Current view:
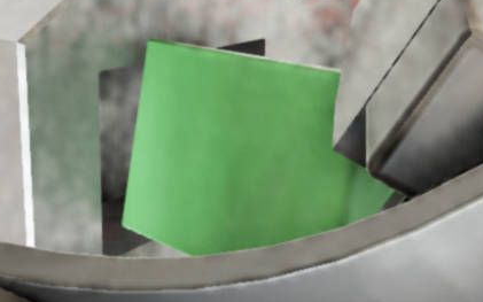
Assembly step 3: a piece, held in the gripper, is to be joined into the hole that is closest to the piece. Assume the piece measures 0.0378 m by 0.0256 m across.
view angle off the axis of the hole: 54 degrees
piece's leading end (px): [238, 139]
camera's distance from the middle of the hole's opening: 12.9 cm

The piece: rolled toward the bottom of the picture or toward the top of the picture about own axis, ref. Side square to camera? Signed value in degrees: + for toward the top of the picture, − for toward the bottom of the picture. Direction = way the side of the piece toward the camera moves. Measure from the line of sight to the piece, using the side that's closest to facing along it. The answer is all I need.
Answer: -9

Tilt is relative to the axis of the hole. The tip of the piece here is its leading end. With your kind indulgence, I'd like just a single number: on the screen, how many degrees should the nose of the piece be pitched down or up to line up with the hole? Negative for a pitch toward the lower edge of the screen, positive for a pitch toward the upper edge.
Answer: -2°

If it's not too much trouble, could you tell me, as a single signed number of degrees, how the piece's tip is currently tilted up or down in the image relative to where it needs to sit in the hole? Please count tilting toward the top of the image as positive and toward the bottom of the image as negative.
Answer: +2°
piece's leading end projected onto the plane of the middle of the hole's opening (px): [207, 133]
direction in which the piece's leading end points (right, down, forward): [-0.73, -0.21, 0.66]
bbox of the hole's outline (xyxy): [98, 38, 265, 263]

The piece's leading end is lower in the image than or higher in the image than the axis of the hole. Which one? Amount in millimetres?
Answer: 1.5 mm higher
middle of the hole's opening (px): [192, 139]
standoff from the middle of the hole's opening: 5.7 mm

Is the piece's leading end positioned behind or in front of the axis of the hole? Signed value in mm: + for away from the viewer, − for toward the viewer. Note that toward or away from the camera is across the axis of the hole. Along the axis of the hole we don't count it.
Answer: +3.6

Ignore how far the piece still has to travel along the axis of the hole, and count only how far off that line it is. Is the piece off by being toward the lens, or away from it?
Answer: Away from the lens, 3.6 mm.

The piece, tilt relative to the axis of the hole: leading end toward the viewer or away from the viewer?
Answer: away

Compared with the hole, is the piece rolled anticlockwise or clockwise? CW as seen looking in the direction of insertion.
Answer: clockwise

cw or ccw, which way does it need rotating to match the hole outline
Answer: ccw
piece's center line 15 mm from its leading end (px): [310, 159]
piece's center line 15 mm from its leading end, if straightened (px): [326, 158]
